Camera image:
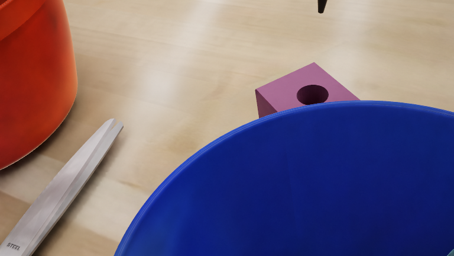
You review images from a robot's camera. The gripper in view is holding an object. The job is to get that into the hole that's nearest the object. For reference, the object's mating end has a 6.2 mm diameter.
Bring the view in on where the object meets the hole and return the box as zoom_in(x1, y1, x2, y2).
zoom_in(240, 0, 400, 160)
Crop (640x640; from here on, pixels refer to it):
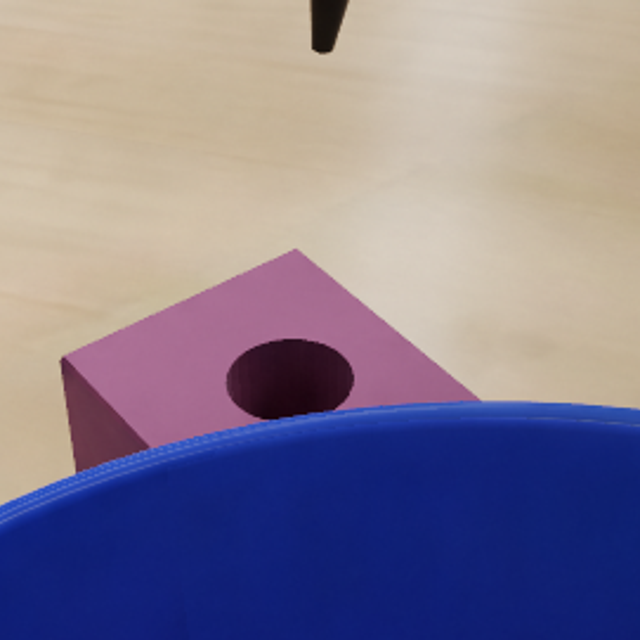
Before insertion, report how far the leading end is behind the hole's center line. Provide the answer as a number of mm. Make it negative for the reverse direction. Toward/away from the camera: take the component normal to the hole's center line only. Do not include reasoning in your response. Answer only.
0
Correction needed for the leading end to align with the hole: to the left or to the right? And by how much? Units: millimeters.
Left, 3 mm
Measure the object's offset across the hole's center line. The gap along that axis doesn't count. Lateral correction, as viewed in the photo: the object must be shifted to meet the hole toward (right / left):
Left
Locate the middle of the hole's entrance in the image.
(289, 379)
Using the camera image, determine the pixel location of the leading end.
(322, 47)
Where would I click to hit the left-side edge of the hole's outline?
(225, 381)
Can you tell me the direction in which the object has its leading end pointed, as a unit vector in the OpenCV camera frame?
[0.04, 0.66, 0.75]
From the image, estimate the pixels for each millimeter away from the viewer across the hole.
8.0
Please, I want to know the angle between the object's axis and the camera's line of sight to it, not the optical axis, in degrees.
56°
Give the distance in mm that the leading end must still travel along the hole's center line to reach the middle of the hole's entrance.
31 mm
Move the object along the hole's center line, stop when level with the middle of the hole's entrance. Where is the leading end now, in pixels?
(325, 379)
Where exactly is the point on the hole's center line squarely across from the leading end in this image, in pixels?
(280, 49)
